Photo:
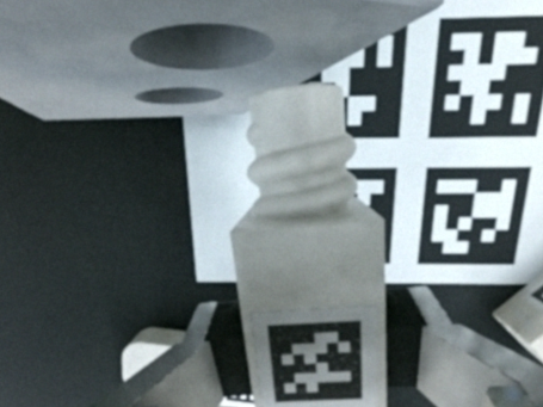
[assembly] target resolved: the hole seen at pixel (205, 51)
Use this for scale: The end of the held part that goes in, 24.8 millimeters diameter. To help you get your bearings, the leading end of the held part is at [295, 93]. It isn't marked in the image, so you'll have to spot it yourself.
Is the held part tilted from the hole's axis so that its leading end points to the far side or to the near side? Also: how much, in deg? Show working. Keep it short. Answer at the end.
If it were straight, the held part would be seen about 80° from end-on
It's seen about 81° from end-on
Its back end leans 81 - 80 = 1° to the far side, so its leading end points to the near side
So: Near side, 1°
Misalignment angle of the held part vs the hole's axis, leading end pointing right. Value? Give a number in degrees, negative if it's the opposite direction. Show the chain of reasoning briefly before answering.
Leading end at [295, 93]
50 mm back along its center line: [311, 306]
If it were straight, that would be at [310, 308]
The difference has a component of 2.4 px right
At about 3.94 px/mm, that's 2.4 / 3.94 = 0.6 mm
Its back end leans asin(0.6 / 50) = 1° that way, so its leading end points left
So: -1
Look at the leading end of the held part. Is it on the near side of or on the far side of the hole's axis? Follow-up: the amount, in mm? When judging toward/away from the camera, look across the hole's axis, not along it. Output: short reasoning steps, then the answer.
Leading end at [295, 93], hole at [205, 51]
Gap along the axis ≈ 7.7 mm
Pushed straight in, it lands at [292, 52]
Its miss has a component of 7.4 px to the far side
Scale that way ≈ 1.58 px/mm
Offset = 7.4 / 1.58 = 4.7 mm
So: Far side, 4.7 mm
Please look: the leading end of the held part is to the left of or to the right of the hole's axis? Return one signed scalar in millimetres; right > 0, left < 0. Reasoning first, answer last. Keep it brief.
Leading end at [295, 93], hole at [205, 51]
Gap along the axis ≈ 7.7 mm
Pushed straight in, it lands at [292, 52]
Its miss has a component of 86.8 px right
Scale that way ≈ 5.04 px/mm
Offset = 86.8 / 5.04 = 17.2 mm
So: +17.2
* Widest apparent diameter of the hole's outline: 145 px
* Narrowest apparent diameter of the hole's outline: 47 px
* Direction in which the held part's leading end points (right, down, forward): [-0.09, -0.96, -0.27]
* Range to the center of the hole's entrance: 7.5 cm
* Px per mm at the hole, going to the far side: 1.9
